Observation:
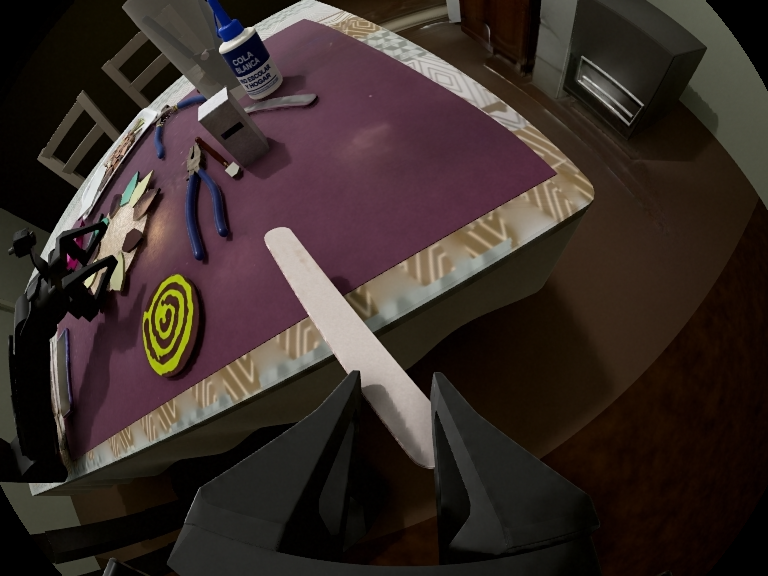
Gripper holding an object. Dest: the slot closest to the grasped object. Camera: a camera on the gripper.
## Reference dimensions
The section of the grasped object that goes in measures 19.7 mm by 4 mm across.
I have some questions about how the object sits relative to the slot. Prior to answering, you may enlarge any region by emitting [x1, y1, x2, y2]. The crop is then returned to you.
[110, 50, 410, 350]
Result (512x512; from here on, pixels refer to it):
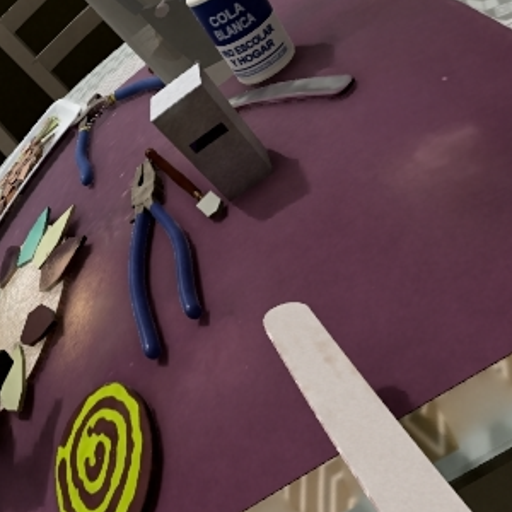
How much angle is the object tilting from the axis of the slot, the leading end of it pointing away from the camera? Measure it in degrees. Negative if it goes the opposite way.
20
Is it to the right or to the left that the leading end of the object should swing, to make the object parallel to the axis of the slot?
right
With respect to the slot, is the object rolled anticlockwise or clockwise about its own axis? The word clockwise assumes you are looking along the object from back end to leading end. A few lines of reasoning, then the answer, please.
Across its leading end, its midline runs from [268, 313] to [292, 304]
Matched to the slot, that would run from [271, 317] to [290, 300]
So it's rolled about 27° clockwise
So: clockwise
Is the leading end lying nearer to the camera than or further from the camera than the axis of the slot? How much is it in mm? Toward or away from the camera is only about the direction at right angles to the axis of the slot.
nearer, 5.4 mm
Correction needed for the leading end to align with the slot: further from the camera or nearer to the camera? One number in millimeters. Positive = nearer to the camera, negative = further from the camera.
-5.4
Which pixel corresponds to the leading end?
[280, 308]
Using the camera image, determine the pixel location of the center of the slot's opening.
[208, 137]
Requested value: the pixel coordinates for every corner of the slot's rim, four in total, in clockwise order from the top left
[190, 145], [220, 122], [227, 130], [197, 152]
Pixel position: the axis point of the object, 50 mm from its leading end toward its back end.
[323, 373]
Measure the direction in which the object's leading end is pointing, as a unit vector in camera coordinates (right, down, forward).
[-0.56, -0.58, 0.59]
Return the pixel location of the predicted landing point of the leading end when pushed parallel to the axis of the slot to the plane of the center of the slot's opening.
[228, 124]
